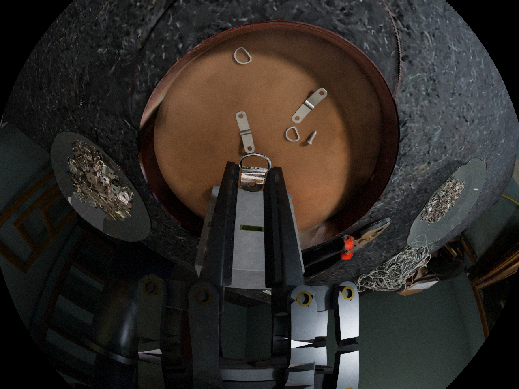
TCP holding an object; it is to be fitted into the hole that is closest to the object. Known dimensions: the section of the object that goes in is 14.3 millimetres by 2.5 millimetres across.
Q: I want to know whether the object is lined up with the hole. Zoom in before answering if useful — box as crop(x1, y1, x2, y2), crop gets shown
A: crop(180, 110, 340, 270)
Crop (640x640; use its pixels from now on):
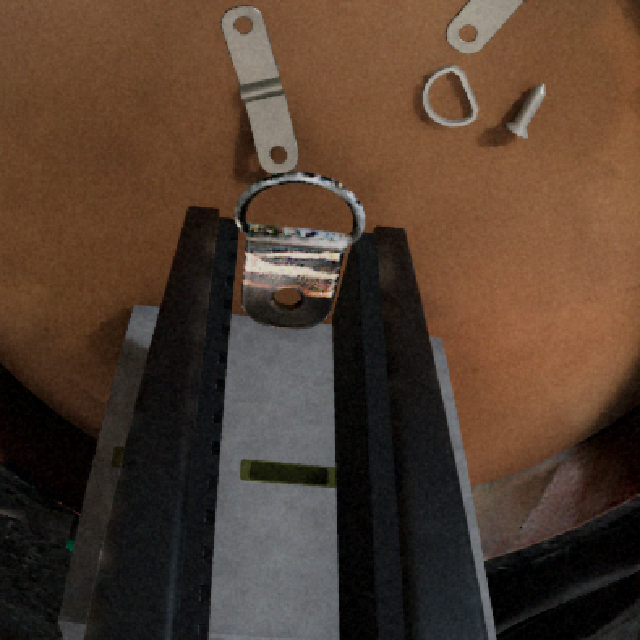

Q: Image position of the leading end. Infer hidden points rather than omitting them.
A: (282,326)

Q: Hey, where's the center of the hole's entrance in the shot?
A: (288,473)

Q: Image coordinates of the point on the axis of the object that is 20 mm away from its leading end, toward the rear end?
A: (297,232)

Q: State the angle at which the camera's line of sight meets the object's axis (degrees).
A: 42

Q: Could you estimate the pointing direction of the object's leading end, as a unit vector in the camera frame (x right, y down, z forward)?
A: [-0.14, 0.66, 0.74]

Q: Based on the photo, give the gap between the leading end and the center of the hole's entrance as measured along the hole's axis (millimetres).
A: 41.8

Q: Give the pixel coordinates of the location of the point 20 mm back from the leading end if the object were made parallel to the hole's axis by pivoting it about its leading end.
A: (299,222)

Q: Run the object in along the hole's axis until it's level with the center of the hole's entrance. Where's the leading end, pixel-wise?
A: (259,484)

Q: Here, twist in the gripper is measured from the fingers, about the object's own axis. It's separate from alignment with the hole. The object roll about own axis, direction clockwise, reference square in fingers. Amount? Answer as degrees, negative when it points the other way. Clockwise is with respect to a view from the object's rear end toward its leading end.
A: 2

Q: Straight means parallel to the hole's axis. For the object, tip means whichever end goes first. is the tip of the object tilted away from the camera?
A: yes

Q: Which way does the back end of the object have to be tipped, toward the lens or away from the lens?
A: Away from the lens

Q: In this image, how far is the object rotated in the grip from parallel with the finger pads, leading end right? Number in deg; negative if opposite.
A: 1

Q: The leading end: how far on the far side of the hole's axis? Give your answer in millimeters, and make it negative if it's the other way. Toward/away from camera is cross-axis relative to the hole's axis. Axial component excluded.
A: -3.9
